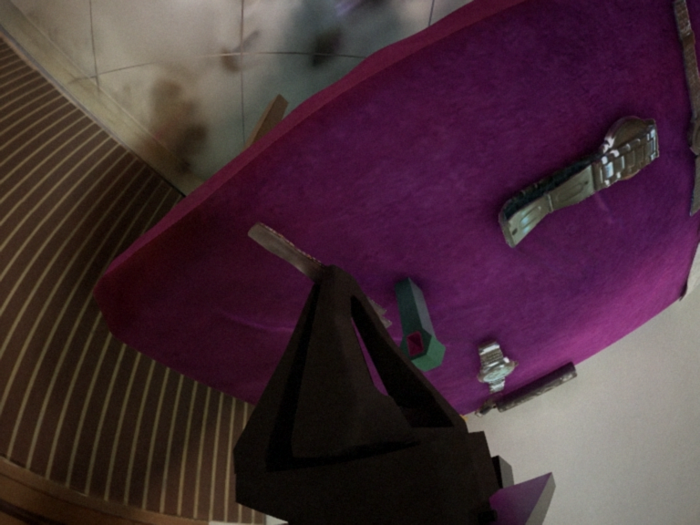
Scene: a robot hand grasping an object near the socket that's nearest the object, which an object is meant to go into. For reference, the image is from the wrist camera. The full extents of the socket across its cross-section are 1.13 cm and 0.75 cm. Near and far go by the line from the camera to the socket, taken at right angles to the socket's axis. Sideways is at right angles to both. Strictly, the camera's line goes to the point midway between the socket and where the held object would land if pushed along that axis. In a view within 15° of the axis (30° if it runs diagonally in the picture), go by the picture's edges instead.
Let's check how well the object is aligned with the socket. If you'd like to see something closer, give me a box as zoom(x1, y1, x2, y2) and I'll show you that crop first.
zoom(350, 290, 450, 390)
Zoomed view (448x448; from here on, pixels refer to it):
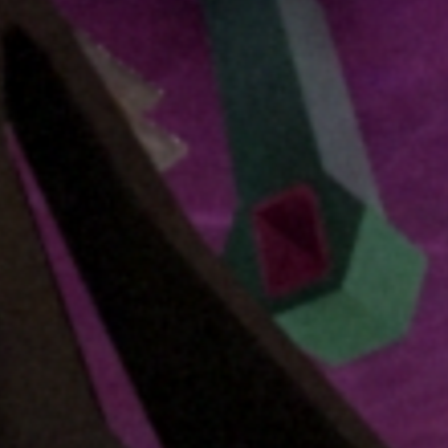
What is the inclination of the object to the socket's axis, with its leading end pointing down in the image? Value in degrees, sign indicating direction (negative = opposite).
-3
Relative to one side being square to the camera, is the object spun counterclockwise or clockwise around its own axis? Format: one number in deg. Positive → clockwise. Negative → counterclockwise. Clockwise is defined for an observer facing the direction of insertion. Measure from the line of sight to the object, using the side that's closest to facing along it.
26
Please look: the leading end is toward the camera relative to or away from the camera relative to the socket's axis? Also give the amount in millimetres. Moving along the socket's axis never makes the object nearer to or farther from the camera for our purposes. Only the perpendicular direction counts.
away, 3 mm
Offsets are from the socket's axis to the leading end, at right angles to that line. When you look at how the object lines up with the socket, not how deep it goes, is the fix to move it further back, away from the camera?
No
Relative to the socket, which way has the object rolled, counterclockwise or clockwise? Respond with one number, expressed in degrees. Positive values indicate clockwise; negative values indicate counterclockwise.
-11
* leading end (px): (161, 135)
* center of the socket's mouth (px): (289, 239)
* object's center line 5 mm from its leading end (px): (135, 117)
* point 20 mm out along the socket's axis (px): (205, 174)
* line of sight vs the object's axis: 43 degrees
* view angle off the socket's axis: 37 degrees
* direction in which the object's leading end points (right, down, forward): [0.64, 0.50, 0.58]
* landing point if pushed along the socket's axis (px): (273, 223)
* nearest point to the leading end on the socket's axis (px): (177, 152)
